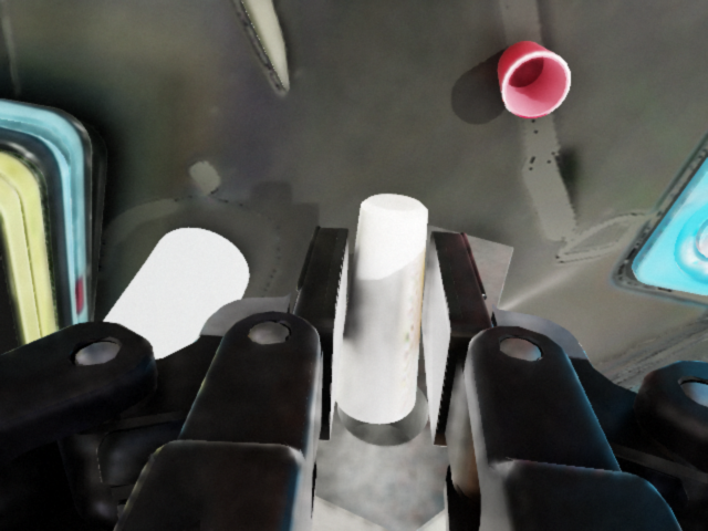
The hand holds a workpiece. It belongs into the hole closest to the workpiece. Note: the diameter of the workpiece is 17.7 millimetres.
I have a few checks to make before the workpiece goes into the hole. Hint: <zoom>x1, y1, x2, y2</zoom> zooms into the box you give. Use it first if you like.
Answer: <zoom>270, 80, 650, 460</zoom>
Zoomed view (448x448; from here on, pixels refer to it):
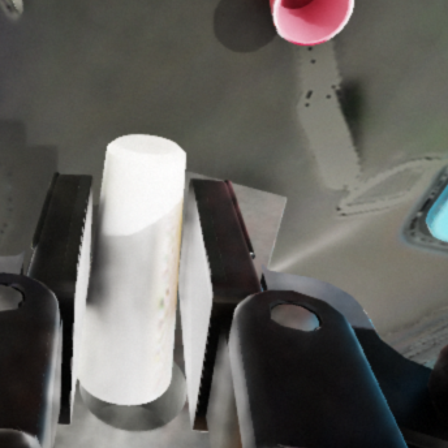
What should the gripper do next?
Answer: Tilt the workpiece's back end 12 degrees toward the viewer, pivoting on its leading end. Move the workpiece 0.2 cm to the right and 0.2 cm away from the viewer. Then push it straight in.
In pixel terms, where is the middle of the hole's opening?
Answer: (133, 384)
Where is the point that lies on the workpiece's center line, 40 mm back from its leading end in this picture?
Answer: (144, 172)
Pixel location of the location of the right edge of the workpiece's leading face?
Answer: (171, 379)
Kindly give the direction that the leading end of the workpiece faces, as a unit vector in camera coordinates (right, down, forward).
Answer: [-0.07, 0.90, 0.42]
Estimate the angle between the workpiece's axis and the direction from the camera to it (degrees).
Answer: 51 degrees
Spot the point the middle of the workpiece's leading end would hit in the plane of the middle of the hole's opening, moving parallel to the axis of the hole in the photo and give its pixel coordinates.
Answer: (121, 392)
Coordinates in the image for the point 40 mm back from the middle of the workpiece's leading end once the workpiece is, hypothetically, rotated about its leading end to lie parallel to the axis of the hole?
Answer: (140, 196)
